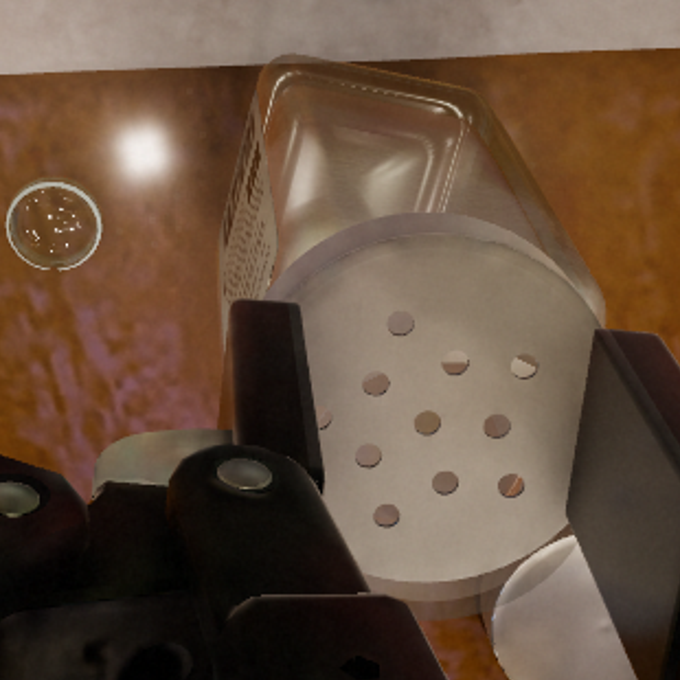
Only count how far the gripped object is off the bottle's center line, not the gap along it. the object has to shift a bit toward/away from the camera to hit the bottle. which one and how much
away, 15.1 mm

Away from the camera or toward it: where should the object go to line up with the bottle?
Away from it

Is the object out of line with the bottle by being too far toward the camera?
Yes

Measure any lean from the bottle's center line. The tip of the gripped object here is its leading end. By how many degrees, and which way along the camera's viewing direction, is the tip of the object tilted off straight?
4.8° away from the camera

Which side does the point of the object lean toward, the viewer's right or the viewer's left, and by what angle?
The viewer's left, 1.8°
